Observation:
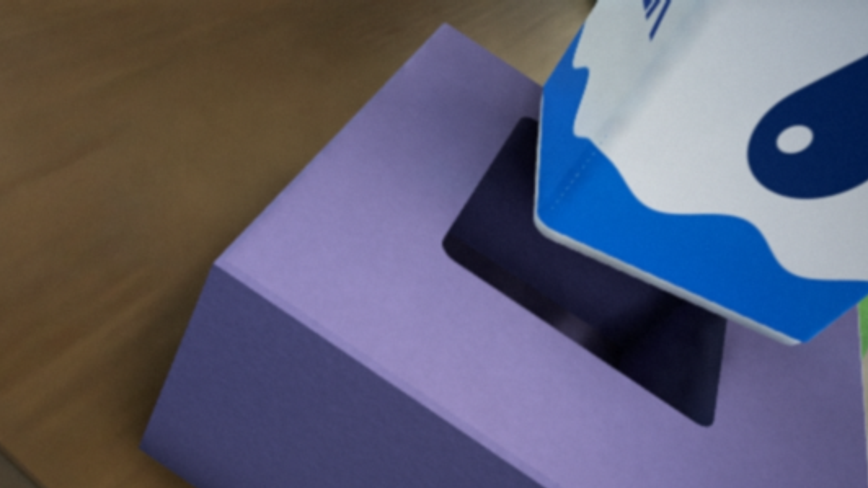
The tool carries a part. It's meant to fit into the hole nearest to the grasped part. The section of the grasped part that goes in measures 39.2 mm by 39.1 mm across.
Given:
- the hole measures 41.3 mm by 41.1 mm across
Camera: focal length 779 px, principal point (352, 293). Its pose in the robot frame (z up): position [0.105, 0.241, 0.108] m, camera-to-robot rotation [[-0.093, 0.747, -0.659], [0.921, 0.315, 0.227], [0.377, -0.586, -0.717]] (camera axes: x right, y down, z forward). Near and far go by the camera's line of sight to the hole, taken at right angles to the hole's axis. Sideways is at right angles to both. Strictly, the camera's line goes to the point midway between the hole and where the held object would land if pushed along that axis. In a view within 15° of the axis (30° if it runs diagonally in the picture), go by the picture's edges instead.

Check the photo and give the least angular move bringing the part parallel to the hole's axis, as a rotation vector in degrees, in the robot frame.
[-1, 4, 0]
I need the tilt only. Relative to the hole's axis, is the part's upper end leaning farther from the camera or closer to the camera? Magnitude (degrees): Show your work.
If it were straight, the part would be seen about 61° from end-on
It's seen about 64° from end-on
Its upper end leans 64 - 61 = 3° farther from the camera, so its bottom points closer to the camera
=> 3° farther
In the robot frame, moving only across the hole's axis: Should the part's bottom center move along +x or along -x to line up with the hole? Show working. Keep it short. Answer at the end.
Move right ≈ -0.5 mm, along [0.57, 0.82, 0.00]
Move farther from the camera ≈ -6.2 mm, along [-0.82, 0.57, 0.00]
x: -0.5 × 0.57 + -6.2 × -0.82 = 4.8 mm
=> +x
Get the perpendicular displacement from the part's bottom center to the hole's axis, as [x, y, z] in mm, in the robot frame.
[4.8, -4.0, 0.0]
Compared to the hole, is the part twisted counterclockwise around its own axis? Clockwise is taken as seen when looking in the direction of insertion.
yes
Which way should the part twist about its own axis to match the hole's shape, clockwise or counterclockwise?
clockwise
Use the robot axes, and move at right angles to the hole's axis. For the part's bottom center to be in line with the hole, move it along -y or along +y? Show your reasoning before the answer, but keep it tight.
Move right ≈ -0.5 mm, along [0.57, 0.82, 0.00]
Move farther from the camera ≈ -6.2 mm, along [-0.82, 0.57, 0.00]
y: -0.5 × 0.82 + -6.2 × 0.57 = -3.9 mm
=> -y
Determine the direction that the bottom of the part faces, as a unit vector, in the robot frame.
[0.06, 0.02, -1.00]
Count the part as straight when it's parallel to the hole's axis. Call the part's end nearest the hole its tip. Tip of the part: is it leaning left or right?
Right.
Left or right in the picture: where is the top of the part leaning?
Left
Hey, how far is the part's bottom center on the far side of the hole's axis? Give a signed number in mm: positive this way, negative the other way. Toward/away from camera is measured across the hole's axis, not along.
+6.2
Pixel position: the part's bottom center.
(647, 212)
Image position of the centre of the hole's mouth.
(604, 251)
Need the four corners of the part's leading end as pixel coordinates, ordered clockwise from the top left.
(535, 93), (738, 191), (785, 357), (527, 239)
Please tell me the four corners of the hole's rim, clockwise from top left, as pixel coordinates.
(522, 110), (735, 252), (712, 434), (436, 249)
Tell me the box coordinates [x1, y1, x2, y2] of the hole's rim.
[436, 110, 735, 434]
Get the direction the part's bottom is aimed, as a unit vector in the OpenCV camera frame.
[-0.36, 0.64, 0.68]
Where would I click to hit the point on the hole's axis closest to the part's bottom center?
(629, 226)
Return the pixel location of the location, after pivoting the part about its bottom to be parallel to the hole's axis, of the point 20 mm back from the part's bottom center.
(751, 106)
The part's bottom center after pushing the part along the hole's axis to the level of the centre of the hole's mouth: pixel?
(623, 236)
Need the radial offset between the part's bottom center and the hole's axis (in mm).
6.2
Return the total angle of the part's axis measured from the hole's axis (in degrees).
4
